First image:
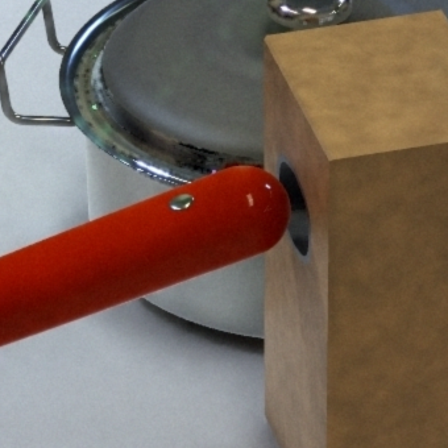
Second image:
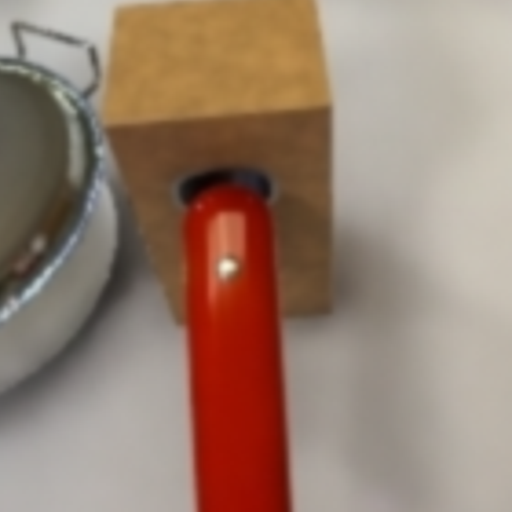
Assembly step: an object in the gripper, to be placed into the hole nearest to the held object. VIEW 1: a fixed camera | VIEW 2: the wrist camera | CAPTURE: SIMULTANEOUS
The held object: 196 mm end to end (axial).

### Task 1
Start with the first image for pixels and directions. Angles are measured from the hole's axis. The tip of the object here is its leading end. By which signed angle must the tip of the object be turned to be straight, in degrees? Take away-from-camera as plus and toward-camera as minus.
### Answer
+8°
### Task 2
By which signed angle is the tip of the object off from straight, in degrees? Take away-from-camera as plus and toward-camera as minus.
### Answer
-8°
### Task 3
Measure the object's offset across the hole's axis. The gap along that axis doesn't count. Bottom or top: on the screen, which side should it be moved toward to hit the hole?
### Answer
bottom
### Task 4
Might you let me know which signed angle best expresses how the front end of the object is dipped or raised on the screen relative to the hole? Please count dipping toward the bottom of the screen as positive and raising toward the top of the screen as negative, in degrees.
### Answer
-12°
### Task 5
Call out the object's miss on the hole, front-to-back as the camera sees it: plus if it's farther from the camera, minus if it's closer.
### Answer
-2.6 mm
